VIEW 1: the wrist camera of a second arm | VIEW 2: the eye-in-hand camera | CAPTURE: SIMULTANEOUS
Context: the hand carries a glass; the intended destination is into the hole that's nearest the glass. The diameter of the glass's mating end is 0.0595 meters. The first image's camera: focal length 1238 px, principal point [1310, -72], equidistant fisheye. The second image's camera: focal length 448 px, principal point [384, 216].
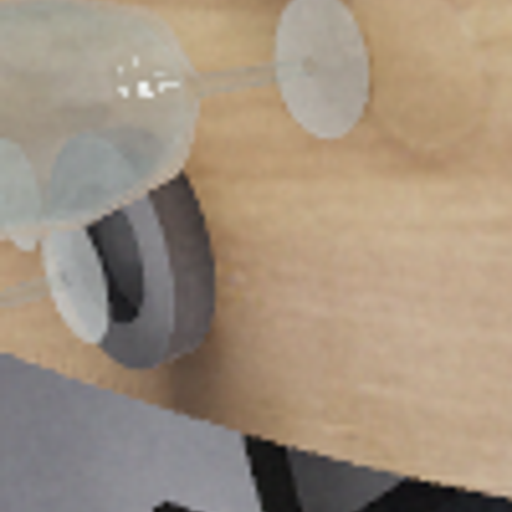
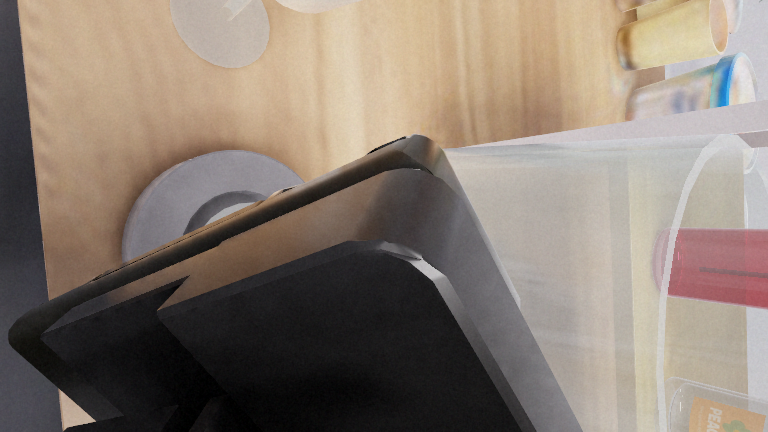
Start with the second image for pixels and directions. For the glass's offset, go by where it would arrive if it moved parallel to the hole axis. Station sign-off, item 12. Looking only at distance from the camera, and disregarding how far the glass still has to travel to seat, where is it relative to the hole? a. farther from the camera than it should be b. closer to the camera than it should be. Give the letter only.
b
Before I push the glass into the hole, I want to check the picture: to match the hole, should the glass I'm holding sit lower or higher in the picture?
higher
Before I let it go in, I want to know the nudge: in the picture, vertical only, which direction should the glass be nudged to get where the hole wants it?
Up
